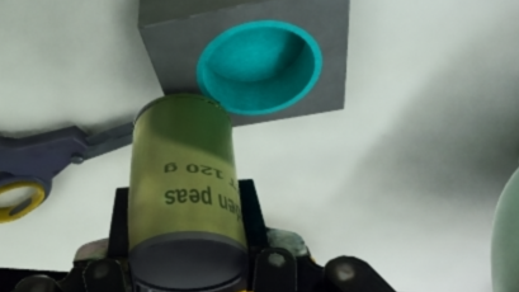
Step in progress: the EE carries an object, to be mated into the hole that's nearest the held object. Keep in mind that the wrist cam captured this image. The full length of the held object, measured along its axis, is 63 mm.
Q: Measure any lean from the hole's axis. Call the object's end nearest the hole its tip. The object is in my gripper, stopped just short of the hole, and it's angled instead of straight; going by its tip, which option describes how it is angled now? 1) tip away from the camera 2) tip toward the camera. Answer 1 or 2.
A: 1
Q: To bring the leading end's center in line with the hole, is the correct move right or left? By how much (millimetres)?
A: right, 32.0 mm
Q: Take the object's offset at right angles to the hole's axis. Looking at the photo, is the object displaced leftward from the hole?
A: Yes
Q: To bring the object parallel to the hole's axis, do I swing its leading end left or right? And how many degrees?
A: right, 2°
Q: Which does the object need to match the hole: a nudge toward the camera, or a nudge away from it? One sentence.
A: It needs a nudge toward the camera.
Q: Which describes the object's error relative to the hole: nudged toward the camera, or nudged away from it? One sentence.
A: It's nudged away from the camera.
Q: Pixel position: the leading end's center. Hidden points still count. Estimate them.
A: [182, 130]
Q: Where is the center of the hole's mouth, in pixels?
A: [257, 72]
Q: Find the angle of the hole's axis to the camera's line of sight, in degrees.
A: 45°
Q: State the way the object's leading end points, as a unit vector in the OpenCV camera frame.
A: [-0.01, -0.77, 0.64]
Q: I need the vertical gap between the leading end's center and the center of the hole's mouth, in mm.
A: 7.5 mm
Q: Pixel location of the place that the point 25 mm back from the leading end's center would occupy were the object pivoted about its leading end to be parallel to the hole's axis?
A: [183, 180]
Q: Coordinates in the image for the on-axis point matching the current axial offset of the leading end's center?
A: [259, 86]
